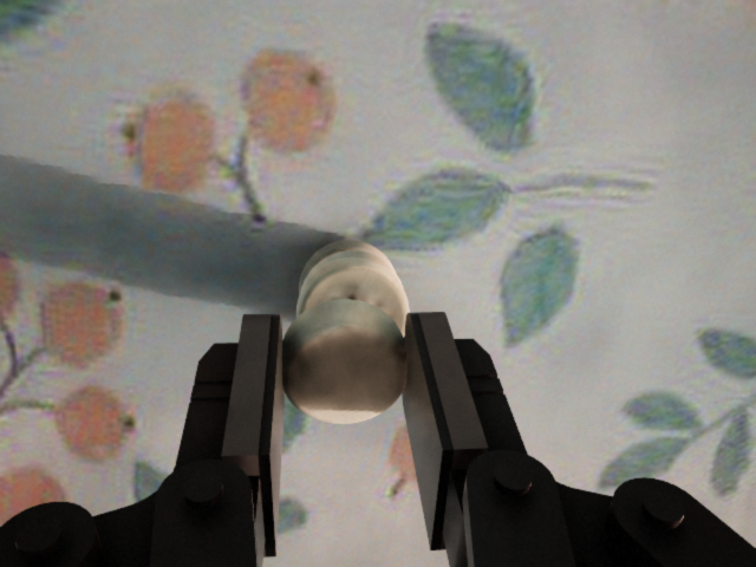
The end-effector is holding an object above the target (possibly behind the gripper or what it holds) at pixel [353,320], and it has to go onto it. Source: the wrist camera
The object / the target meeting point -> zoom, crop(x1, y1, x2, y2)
crop(180, 200, 450, 470)
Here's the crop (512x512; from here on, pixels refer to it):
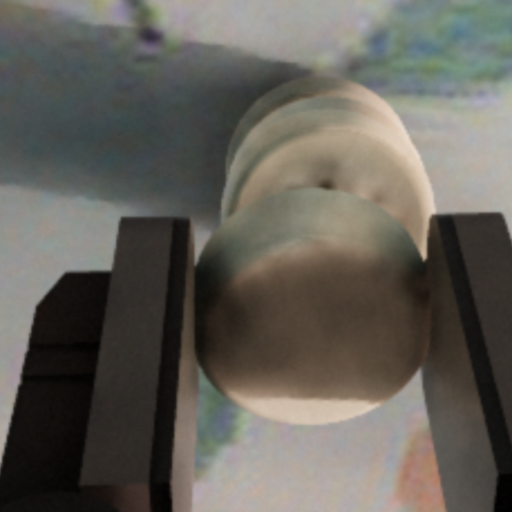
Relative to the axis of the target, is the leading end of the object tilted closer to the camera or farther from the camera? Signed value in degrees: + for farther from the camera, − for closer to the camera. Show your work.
Leading end at [308, 278]
10 mm back along its center line: [313, 340]
If it were straight, that would be at [309, 311]
The difference has a component of 30.8 px farther from the camera
At about 9.6 px/mm, that's 30.8 / 9.6 = 3.2 mm
Its tail end leans asin(3.2 / 10) = 19° that way, so its leading end points closer to the camera
Answer: -19
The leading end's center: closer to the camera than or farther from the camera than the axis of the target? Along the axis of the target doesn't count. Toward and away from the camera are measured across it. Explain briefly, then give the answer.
Leading end at [308, 278], target at [329, 228]
Gap along the axis ≈ 11.4 mm
Pushed straight on, it lands at [308, 246]
Its miss has a component of 16.9 px farther from the camera
Scale that way ≈ 8.47 px/mm
Offset = 16.9 / 8.47 = 2.0 mm
Answer: Farther
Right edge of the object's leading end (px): [422, 271]
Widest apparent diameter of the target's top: 211 px
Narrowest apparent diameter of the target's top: 201 px
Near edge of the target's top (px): [325, 124]
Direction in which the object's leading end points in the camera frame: [-0.09, -0.53, 0.84]
